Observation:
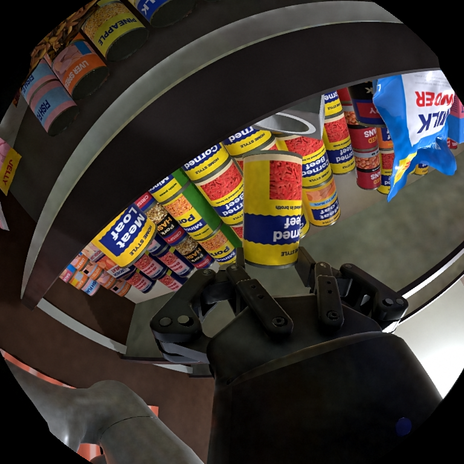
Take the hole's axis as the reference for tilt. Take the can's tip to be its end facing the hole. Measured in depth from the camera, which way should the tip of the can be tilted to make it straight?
Toward the camera
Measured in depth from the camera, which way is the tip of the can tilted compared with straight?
Away from the camera
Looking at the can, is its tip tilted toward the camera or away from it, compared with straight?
away
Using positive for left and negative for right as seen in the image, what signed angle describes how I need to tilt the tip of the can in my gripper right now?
-11°
